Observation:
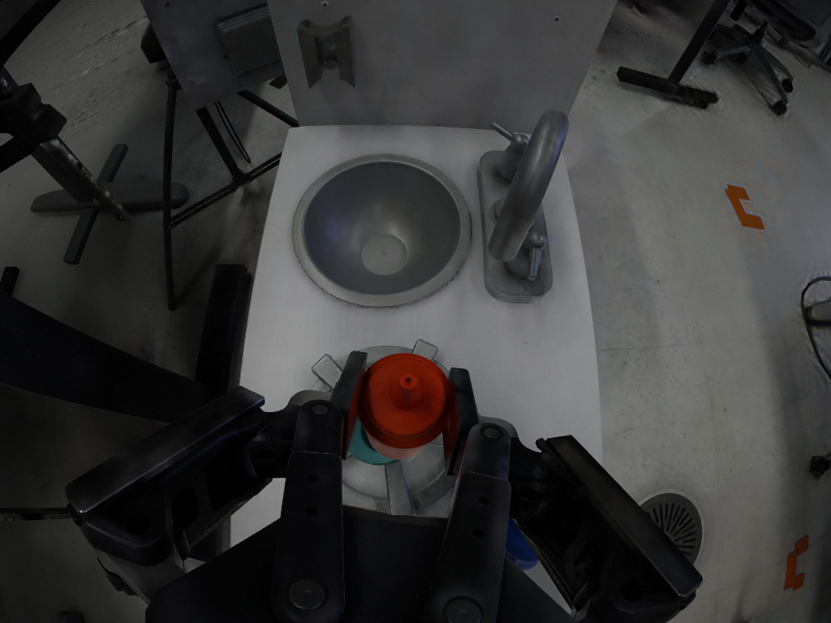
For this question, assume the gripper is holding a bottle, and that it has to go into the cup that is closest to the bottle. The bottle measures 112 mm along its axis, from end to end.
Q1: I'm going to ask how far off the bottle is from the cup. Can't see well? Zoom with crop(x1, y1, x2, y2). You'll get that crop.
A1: crop(290, 340, 500, 550)
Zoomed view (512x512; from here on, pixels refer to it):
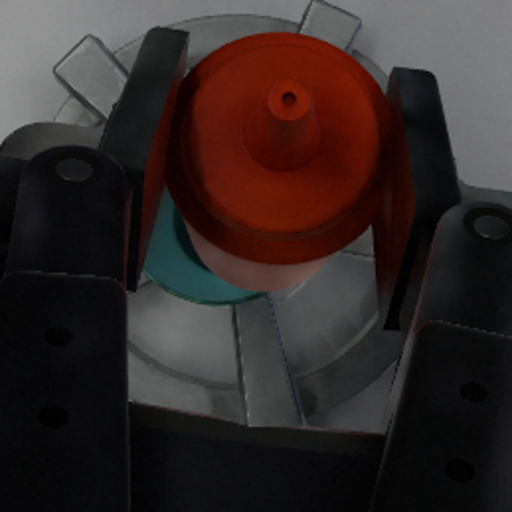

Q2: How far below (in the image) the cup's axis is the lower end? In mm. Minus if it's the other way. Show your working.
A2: Lower end at [263, 216], cup at [218, 204]
Gap along the axis ≈ 7.9 mm
Pushed straight in, it lands at [264, 218]
Its miss has a component of 13.5 px down in the image
Scale that way ≈ 4.18 px/mm
Offset = 13.5 / 4.18 = 3.2 mm
Final answer: +3.2

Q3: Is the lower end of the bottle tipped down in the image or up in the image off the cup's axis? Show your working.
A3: Lower end at [263, 216]
50 mm back along its center line: [271, 182]
If it were straight, that would be at [260, 200]
The difference has a component of 18.1 px up in the image
At about 5.5 px/mm, that's 18.1 / 5.5 = 3.3 mm
Its tail end leans asin(3.3 / 50) = 4° that way, so its lower end points down in the image
Final answer: down

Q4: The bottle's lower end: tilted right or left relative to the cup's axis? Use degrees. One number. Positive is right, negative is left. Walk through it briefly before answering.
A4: Lower end at [263, 216]
50 mm back along its center line: [271, 182]
If it were straight, that would be at [260, 200]
The difference has a component of 10.9 px right
At about 5.58 px/mm, that's 10.9 / 5.58 = 2.0 mm
Its tail end leans asin(2.0 / 50) = 2° that way, so its lower end points left
Final answer: -2

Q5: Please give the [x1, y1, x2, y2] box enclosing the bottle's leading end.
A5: [187, 142, 340, 292]

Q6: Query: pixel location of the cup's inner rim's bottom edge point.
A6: [217, 301]

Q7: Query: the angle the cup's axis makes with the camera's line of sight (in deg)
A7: 5°

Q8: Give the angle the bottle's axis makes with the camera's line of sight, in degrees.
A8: 7°

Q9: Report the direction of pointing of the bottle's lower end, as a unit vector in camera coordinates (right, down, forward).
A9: [-0.07, 0.40, 0.92]

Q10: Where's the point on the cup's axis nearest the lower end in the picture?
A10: [216, 201]
